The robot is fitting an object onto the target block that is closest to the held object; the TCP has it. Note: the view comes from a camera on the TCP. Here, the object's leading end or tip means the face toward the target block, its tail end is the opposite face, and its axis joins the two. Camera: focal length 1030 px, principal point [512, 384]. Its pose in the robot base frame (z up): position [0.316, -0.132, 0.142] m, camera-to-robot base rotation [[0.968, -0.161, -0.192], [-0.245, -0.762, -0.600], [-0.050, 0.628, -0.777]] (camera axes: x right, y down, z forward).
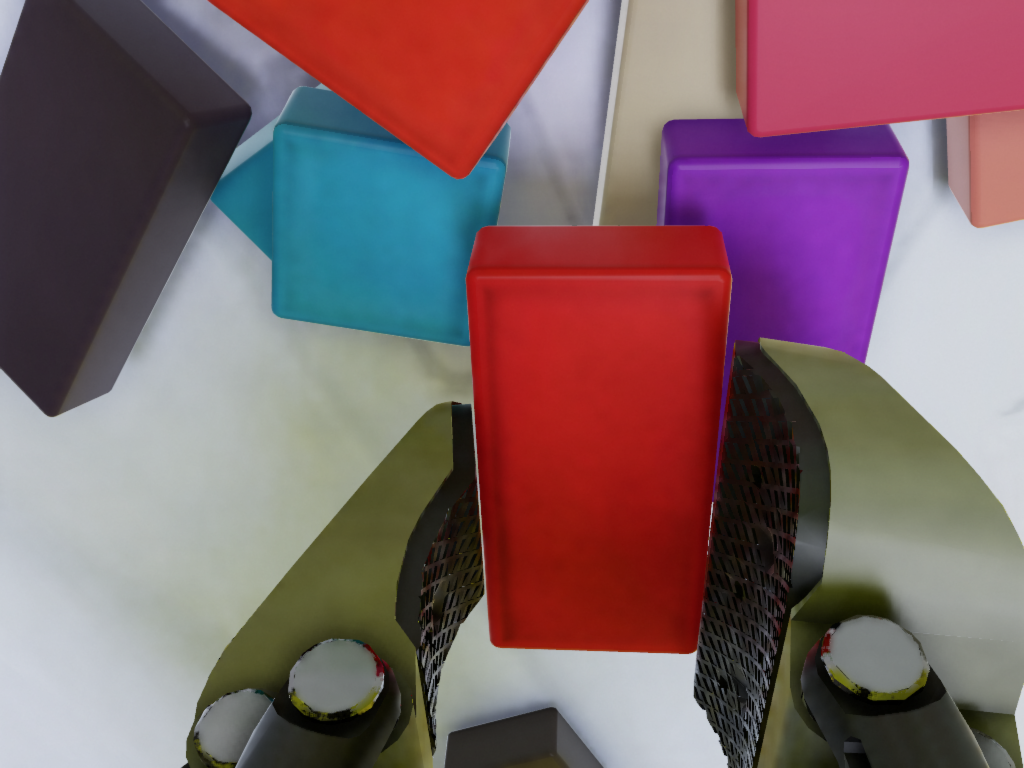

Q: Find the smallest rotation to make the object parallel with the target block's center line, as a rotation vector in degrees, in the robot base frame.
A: [6, 0, 0]
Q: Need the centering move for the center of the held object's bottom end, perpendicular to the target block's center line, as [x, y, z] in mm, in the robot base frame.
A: [23.5, -1.4, 0.0]
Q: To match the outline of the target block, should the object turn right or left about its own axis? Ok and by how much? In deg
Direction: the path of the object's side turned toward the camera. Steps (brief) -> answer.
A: Across its leading end, its midline runs from [487, 426] to [705, 429]
Matched to the target block, that would run from [487, 425] to [705, 429]
So it's rolled about 0°
So: 0°
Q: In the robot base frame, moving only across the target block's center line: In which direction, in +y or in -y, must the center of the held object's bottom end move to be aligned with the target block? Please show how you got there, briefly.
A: Move right ≈ 23.5 mm, along [1.00, -0.05, 0.00]
Move away from the camera ≈ 0.2 mm, along [-0.05, -1.00, 0.00]
y: 23.5 × -0.05 + 0.2 × -1.0 = -1.4 mm
So: -y
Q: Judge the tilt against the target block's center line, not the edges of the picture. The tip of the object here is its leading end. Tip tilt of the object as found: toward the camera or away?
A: As found, the tip is tilted 6° away from the camera.
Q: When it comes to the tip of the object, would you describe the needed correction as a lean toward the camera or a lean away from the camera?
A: Toward
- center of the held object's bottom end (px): [595, 427]
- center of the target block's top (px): [762, 355]
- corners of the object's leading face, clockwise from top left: [475, 222], [723, 222], [692, 592], [496, 587]
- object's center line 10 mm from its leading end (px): [595, 473]
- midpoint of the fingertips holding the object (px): [596, 422]
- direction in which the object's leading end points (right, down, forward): [0.07, -0.54, 0.84]
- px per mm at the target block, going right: 7.4
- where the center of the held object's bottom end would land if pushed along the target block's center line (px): [594, 374]
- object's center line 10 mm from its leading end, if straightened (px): [596, 479]
